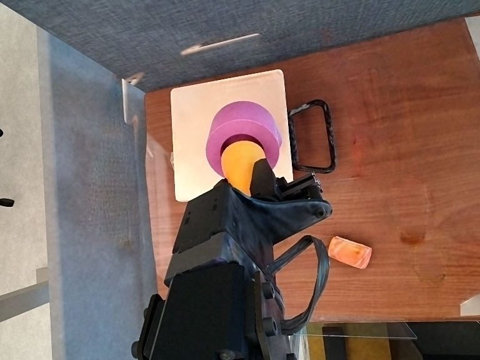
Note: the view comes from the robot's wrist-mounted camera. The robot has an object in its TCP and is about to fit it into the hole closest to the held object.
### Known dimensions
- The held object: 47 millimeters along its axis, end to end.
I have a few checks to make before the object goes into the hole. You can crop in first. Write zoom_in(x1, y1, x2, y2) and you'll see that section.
zoom_in(180, 100, 290, 210)
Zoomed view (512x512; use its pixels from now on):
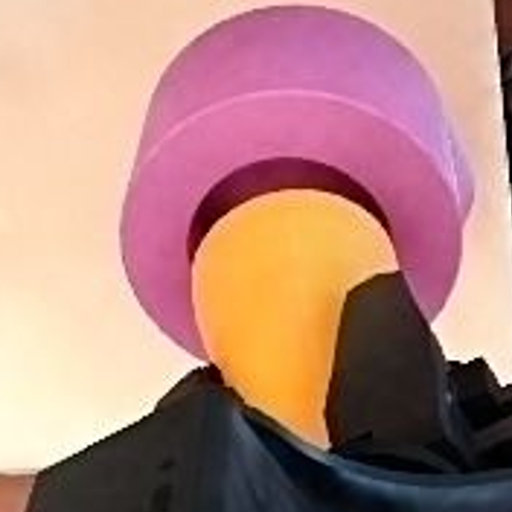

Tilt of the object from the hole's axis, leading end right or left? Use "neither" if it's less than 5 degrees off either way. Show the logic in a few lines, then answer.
Leading end at [294, 269]
30 mm back along its center line: [315, 388]
If it were straight, that would be at [289, 371]
The difference has a component of 26.6 px right
At about 6.21 px/mm, that's 26.6 / 6.21 = 4.3 mm
Its back end leans asin(4.3 / 30) = 8° that way, so its leading end points left
Answer: Left

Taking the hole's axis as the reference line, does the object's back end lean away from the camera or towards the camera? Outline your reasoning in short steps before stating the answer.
Leading end at [294, 269]
30 mm back along its center line: [315, 388]
If it were straight, that would be at [289, 371]
The difference has a component of 17.7 px away from the camera
At about 4.91 px/mm, that's 17.7 / 4.91 = 3.6 mm
Its back end leans asin(3.6 / 30) = 7° that way, so its leading end points towards the camera
Answer: Away
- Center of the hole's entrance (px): [290, 250]
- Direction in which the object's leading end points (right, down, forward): [-0.11, -0.70, 0.71]
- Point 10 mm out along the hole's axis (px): [289, 280]
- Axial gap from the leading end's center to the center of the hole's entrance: 6.3 mm
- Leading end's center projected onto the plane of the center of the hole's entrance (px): [294, 250]
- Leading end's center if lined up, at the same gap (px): [289, 269]
